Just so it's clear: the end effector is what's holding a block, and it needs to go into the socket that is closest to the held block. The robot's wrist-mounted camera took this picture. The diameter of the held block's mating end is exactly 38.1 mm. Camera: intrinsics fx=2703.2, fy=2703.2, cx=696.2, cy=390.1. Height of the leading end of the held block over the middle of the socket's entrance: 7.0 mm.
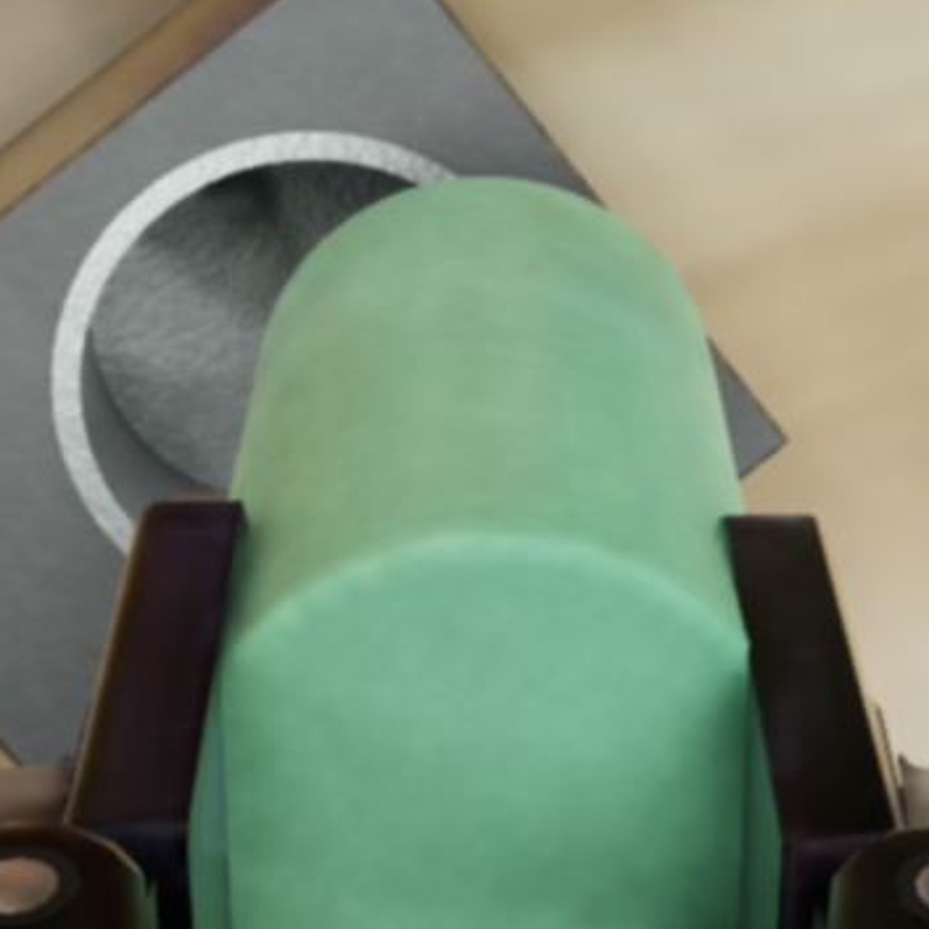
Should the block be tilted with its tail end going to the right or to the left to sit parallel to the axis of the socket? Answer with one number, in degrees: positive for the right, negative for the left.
+7
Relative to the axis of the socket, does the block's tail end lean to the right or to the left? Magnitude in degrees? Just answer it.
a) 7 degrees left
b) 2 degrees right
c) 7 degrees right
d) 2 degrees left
a
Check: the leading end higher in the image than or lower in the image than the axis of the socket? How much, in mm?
higher, 0.5 mm
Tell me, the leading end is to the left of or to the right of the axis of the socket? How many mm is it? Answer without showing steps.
right, 14.1 mm
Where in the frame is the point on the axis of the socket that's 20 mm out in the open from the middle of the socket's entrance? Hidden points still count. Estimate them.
(326, 447)
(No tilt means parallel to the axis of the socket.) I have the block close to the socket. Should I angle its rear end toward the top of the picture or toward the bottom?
Top
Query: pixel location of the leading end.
(487, 391)
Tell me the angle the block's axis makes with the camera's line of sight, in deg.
21 degrees
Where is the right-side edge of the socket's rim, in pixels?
(540, 374)
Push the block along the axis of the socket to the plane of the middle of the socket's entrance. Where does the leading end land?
(478, 371)
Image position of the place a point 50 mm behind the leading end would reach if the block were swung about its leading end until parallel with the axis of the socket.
(572, 577)
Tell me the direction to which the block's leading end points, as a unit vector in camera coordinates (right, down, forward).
[-0.07, -0.35, 0.93]
